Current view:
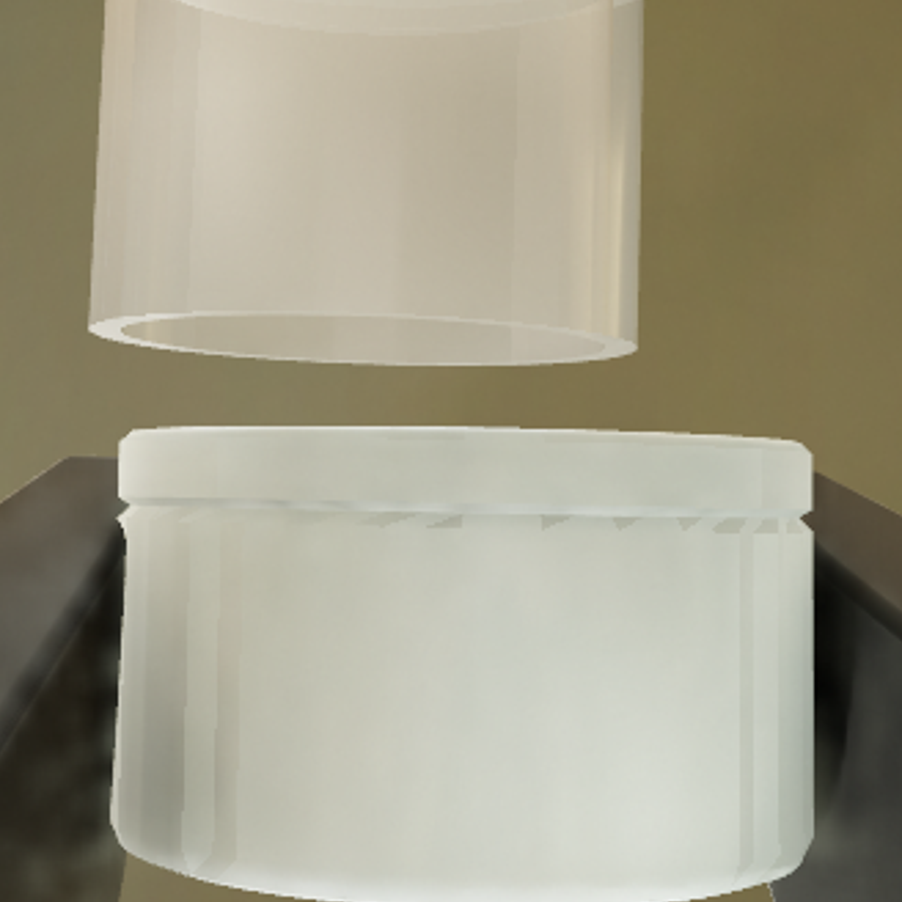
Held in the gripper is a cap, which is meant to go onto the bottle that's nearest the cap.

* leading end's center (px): (462, 439)
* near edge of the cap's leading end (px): (472, 427)
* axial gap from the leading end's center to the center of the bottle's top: 4.0 mm
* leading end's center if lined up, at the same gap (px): (359, 429)
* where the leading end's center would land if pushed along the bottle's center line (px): (465, 356)

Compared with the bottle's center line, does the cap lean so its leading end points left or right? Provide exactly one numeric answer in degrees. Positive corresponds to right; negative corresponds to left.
-1.1

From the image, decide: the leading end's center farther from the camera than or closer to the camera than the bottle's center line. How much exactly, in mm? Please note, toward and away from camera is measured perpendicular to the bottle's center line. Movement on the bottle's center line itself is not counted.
4.8 mm farther

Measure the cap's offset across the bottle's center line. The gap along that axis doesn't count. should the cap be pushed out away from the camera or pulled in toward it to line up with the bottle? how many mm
pulled in toward the camera, 4.8 mm

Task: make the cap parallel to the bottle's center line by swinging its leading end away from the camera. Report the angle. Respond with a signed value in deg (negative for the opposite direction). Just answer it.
1.2
